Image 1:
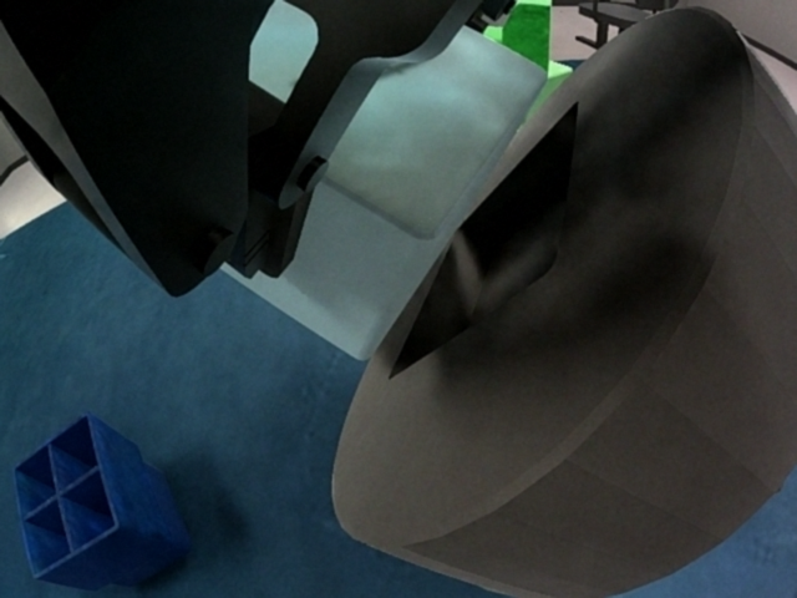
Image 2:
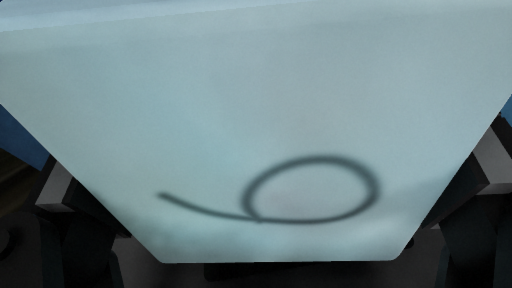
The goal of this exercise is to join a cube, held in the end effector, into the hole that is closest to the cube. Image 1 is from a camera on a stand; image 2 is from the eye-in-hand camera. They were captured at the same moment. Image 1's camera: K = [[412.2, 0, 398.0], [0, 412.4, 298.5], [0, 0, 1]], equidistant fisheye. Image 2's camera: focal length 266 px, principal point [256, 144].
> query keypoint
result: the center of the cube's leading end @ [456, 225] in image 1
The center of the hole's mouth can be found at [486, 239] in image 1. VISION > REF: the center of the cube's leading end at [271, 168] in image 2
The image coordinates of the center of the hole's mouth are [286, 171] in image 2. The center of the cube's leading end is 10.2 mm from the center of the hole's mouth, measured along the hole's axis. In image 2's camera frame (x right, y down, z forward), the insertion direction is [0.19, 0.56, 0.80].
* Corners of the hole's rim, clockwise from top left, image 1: [578, 98], [554, 268], [386, 381], [458, 227]
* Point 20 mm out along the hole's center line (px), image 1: [427, 199]
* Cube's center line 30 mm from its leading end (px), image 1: [362, 167]
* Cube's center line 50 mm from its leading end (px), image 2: [261, 42]
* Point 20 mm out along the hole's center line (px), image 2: [281, 145]
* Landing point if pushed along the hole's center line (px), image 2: [274, 180]
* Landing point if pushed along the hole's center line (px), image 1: [487, 246]
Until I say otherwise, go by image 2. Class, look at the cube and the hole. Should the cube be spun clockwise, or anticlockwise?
anticlockwise
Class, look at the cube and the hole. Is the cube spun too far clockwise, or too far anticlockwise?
clockwise
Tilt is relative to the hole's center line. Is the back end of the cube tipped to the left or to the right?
right
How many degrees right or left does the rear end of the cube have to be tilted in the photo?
7° left.
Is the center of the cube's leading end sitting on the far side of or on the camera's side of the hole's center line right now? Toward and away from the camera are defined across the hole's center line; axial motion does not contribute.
Camera's side
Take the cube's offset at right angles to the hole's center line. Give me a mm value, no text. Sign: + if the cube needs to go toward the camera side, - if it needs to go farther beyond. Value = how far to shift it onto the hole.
-2.8
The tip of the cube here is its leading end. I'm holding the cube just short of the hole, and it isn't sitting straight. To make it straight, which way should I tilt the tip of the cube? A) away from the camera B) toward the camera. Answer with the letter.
A
